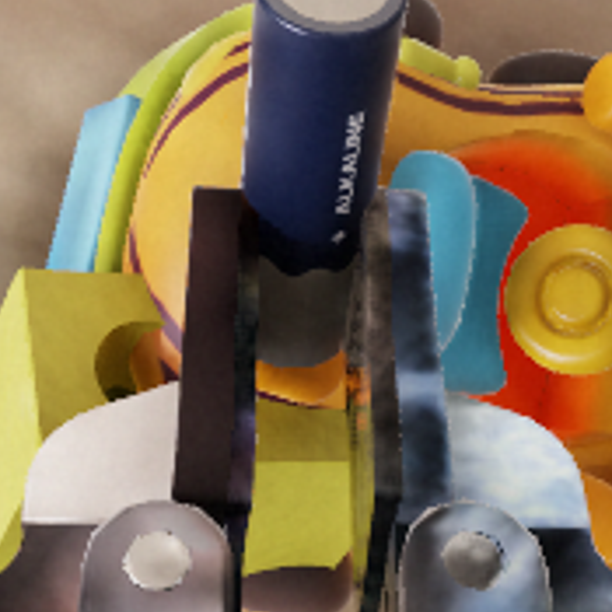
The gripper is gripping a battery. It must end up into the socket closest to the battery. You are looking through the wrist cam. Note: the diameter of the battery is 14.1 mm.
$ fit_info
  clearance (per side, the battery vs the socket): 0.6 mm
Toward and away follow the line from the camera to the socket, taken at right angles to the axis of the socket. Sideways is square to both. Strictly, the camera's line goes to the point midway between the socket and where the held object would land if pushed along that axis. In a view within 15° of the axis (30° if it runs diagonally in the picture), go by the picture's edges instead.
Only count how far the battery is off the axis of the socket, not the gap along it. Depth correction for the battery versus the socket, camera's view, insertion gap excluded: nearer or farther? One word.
farther
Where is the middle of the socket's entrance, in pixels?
[154, 372]
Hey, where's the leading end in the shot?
[291, 325]
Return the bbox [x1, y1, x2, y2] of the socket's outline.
[94, 320, 212, 427]
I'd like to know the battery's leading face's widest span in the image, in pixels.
123
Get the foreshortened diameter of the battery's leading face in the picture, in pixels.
98
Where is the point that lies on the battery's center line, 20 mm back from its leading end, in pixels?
[305, 207]
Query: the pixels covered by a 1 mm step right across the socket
8.0
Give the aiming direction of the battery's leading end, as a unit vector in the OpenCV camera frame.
[-0.11, 0.75, 0.65]
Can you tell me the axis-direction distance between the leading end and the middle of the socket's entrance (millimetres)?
23.6
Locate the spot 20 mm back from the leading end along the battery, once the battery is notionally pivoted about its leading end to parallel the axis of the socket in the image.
[362, 218]
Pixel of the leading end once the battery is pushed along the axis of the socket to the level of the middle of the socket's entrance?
[219, 434]
